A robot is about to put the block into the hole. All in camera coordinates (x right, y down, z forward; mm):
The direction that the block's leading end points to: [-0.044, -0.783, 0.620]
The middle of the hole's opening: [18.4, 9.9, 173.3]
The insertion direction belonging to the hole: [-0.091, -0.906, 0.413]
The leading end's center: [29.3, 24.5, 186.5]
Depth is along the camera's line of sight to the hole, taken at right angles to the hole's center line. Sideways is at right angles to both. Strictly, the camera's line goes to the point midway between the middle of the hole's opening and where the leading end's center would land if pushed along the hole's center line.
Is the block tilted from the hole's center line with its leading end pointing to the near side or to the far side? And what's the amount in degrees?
14 degrees to the far side
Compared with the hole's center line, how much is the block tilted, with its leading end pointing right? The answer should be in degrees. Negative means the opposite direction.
0
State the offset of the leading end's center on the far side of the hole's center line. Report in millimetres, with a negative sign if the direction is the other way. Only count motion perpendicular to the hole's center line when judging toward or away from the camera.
20
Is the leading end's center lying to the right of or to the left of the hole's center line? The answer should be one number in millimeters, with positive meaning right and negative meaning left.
7
